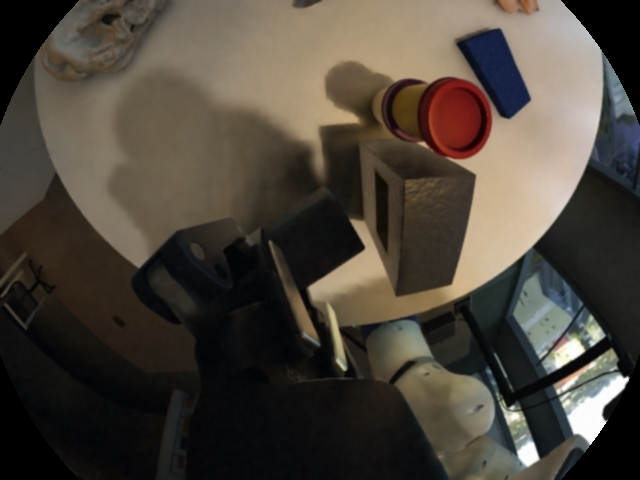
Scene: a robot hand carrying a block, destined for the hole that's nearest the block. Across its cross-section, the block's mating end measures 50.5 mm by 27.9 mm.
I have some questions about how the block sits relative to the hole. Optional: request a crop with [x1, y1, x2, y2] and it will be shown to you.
[130, 80, 410, 360]
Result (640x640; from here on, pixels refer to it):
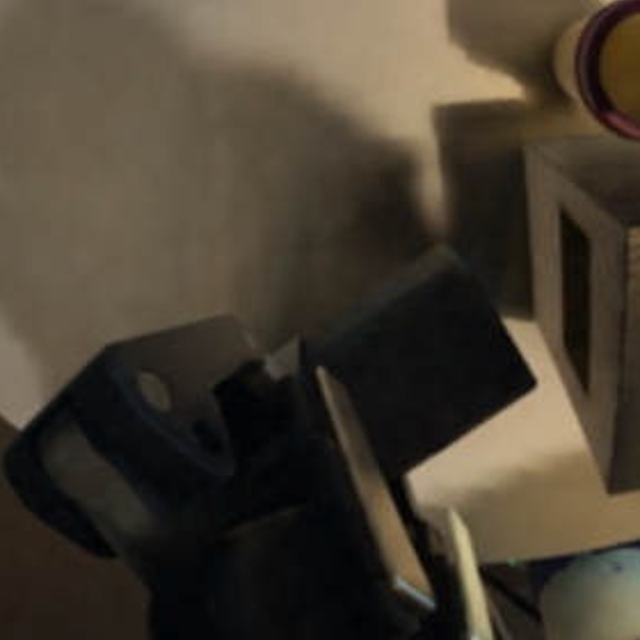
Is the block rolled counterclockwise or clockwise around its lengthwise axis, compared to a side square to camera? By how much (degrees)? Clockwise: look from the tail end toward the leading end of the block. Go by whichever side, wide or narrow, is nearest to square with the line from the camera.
25° clockwise
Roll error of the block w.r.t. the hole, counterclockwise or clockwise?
counterclockwise
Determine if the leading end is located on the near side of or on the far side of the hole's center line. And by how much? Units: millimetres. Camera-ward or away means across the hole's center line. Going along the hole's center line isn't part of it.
Unclear from this view: somewhere between 3.0 mm to the near side and 10.0 mm to the far side. I'd look again from closer, or from another side.
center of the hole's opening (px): (575, 300)
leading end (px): (492, 312)
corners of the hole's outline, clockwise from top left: (559, 205), (590, 239), (587, 397), (563, 345)
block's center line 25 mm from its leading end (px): (427, 355)
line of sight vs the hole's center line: 76°
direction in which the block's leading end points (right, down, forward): [0.83, -0.55, -0.05]
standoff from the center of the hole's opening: 27.1 mm
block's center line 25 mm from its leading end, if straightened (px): (414, 323)
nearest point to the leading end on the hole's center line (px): (492, 312)
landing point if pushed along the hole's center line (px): (575, 300)
